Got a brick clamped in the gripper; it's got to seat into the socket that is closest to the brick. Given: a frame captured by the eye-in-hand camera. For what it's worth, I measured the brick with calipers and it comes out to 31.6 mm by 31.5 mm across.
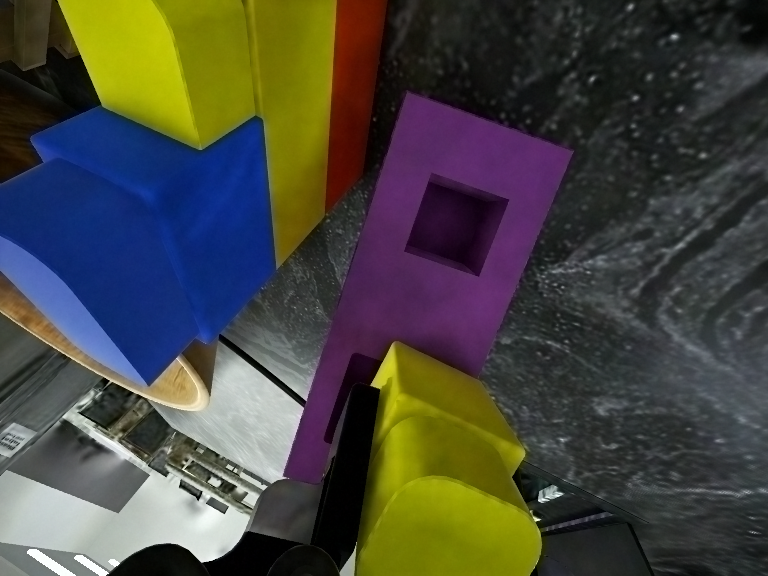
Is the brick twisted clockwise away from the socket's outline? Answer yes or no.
Yes

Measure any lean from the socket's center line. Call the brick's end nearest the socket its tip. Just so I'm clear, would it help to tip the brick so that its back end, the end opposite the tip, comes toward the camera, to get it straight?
No

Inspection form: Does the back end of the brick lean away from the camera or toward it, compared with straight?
The back end leans 2.4° toward the camera.

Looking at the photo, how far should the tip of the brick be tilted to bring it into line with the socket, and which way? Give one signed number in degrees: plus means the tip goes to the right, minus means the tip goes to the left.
2.3°

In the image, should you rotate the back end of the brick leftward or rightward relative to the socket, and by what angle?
Leftward, 2.3°

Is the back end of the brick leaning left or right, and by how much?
Right, 2.3°

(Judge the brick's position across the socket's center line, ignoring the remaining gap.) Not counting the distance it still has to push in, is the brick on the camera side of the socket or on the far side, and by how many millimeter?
On the camera side, 6 mm.

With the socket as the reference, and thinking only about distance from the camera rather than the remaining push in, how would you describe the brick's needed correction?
Further from the camera

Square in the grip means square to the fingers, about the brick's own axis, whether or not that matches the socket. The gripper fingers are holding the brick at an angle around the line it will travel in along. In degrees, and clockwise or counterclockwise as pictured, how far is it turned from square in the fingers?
6.3 degrees, clockwise

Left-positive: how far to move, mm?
10 mm
